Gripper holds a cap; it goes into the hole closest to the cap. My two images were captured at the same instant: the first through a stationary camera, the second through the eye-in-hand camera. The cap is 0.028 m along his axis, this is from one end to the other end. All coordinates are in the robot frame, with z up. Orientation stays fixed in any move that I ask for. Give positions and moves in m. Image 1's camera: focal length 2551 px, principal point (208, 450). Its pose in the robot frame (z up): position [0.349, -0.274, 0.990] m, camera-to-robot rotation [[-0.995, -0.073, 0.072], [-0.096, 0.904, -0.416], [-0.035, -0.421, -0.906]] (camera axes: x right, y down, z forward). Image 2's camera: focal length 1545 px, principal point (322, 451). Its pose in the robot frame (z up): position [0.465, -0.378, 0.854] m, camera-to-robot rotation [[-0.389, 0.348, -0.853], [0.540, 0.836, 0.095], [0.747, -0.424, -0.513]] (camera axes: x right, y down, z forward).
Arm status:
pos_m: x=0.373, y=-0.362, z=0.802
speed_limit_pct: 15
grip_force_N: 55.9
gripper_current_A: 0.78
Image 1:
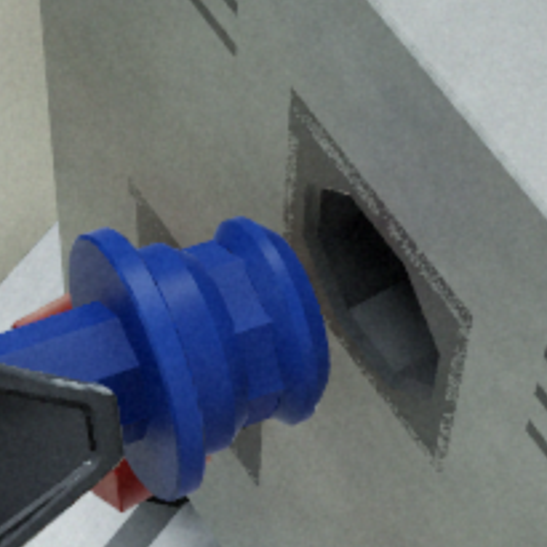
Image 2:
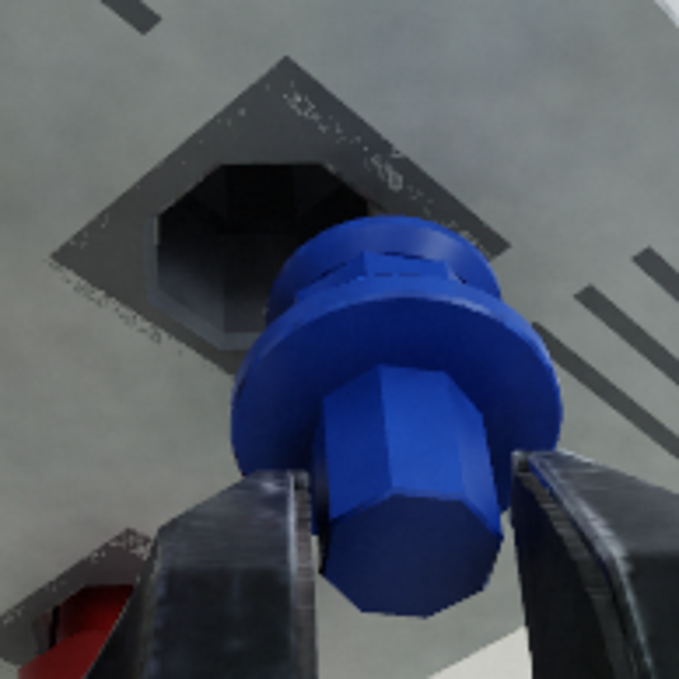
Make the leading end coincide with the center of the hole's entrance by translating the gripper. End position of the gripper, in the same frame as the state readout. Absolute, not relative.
x=0.367, y=-0.370, z=0.792
